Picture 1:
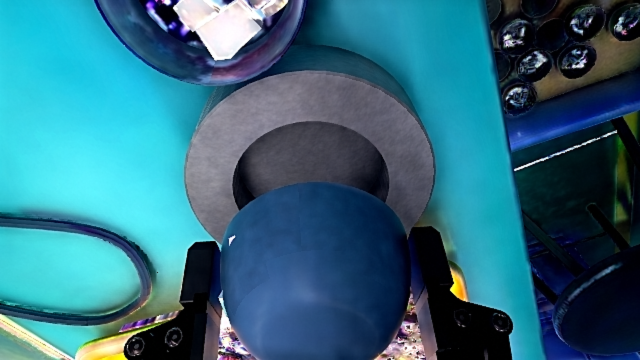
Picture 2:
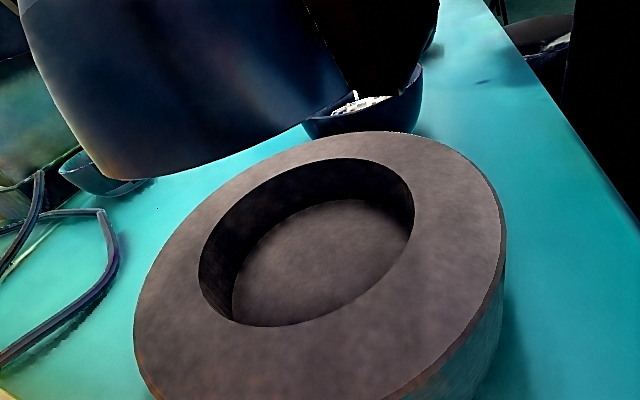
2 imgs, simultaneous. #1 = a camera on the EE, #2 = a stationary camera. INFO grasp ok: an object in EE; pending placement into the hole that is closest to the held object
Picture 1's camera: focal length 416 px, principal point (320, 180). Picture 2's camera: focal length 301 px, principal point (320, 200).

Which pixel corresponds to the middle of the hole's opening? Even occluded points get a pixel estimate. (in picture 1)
(311, 190)
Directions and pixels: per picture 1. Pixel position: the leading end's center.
(315, 256)
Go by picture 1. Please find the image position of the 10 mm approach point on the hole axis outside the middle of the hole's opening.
(312, 206)
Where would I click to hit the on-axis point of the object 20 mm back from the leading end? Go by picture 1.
(317, 305)
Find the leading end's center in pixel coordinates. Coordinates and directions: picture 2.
(242, 96)
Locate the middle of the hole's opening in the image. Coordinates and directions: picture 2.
(300, 221)
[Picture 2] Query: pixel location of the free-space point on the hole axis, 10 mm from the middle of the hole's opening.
(287, 195)
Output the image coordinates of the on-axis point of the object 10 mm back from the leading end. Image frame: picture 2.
(220, 48)
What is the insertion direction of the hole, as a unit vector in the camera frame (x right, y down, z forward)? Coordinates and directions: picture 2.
[0.32, 0.75, 0.58]
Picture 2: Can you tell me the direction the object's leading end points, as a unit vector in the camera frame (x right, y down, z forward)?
[0.31, 0.76, 0.57]
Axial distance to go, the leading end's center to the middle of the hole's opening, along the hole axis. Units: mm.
37 mm
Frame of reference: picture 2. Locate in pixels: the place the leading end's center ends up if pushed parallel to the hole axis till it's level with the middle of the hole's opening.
(303, 218)
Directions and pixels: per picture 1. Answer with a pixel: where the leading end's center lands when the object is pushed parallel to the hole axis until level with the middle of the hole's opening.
(311, 188)
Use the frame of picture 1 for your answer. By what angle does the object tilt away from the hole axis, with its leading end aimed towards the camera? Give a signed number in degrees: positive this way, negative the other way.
-1
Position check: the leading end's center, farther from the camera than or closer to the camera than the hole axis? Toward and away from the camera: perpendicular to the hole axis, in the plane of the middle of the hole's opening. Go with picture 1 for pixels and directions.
closer
